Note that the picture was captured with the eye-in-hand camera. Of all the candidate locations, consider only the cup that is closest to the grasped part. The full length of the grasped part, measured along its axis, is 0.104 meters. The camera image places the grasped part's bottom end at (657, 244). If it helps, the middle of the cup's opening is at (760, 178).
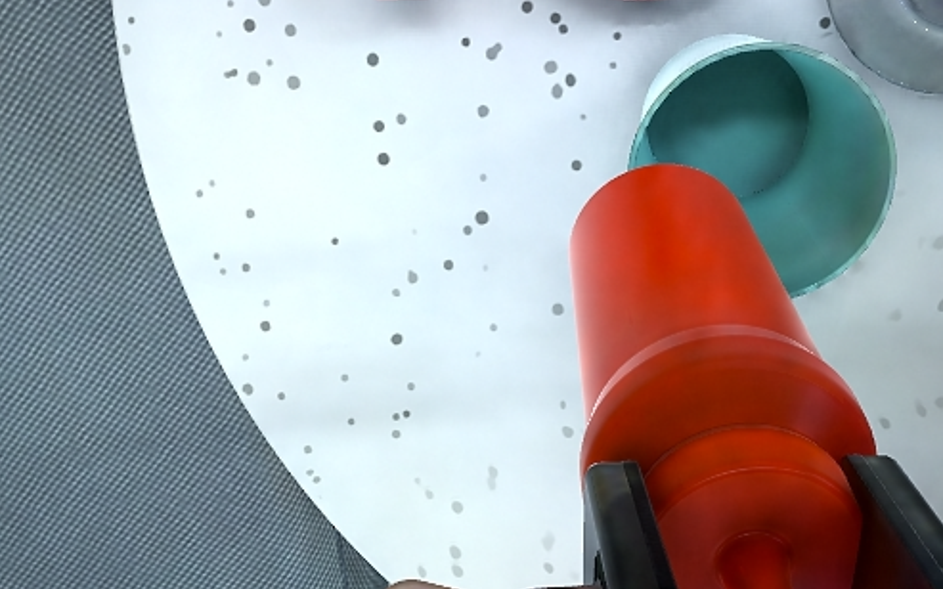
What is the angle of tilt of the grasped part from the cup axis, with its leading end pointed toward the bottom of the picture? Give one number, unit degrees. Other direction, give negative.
-10

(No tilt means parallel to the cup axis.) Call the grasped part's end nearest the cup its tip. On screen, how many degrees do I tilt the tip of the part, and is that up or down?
10°, down

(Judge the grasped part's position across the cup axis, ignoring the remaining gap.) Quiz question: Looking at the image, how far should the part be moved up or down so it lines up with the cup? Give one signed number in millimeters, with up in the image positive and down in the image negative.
+8.7 mm

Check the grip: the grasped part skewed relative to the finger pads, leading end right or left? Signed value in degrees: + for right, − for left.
0

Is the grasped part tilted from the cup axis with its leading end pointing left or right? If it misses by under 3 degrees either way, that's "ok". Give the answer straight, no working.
Left

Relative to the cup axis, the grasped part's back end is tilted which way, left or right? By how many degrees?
Right, 5 degrees
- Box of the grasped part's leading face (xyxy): [568, 160, 747, 323]
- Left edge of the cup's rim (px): (633, 175)
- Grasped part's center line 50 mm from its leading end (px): (700, 389)
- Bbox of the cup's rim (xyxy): [633, 51, 888, 298]
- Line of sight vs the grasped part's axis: 26 degrees
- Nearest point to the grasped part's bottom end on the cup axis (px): (772, 198)
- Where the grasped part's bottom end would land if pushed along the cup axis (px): (652, 222)
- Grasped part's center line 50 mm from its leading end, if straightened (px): (674, 332)
